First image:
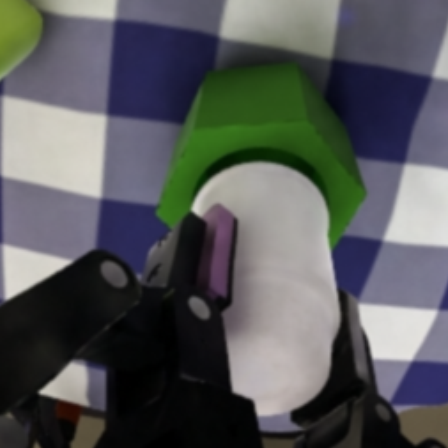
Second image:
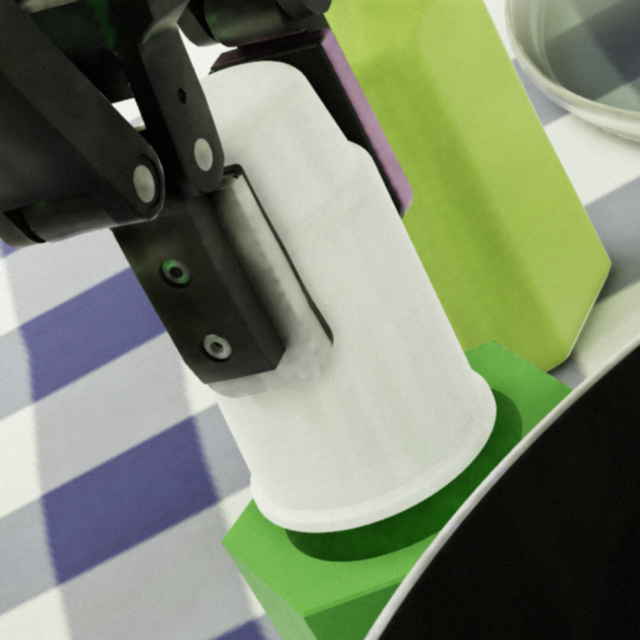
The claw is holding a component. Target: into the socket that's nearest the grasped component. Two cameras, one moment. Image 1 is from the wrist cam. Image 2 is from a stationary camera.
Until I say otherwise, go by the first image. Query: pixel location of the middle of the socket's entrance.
(260, 207)

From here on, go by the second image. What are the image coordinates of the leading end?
(374, 450)

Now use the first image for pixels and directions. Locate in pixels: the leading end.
(259, 222)

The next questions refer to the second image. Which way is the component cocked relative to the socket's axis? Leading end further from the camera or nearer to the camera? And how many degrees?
0°

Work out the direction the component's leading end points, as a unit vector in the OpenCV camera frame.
[0.40, 0.77, 0.50]

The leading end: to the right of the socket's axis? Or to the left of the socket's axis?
left

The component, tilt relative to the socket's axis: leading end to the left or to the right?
left

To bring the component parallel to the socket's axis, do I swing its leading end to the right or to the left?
right

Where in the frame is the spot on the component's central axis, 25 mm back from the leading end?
(319, 333)

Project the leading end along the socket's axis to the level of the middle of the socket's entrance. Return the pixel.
(390, 477)

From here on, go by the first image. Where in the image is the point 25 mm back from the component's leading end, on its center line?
(259, 267)

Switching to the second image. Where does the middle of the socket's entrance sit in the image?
(401, 471)

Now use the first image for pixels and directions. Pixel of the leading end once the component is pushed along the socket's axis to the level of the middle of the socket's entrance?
(259, 212)

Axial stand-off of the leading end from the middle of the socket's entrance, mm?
6.1 mm

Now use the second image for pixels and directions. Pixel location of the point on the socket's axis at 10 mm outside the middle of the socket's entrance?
(376, 427)

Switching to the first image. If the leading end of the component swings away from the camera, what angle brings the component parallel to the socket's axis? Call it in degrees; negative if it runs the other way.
-4

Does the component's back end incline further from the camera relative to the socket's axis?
no
